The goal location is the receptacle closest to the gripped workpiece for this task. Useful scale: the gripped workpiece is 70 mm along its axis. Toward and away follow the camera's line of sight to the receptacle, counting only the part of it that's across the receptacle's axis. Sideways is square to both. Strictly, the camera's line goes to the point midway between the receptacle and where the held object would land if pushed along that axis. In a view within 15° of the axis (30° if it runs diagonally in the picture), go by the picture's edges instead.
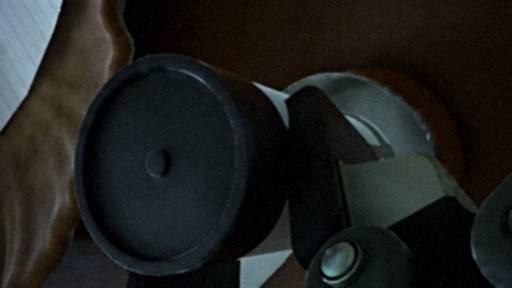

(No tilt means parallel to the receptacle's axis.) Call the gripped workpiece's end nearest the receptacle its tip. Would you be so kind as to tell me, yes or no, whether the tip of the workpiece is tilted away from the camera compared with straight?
Yes
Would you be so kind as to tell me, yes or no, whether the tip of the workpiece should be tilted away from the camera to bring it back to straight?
No
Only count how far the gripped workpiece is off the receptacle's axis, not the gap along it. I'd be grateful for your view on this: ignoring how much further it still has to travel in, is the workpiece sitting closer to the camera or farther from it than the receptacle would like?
closer
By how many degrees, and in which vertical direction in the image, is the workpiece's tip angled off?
11.7° down
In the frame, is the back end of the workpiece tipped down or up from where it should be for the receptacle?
up
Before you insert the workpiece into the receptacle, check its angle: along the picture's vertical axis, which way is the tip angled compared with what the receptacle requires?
Down
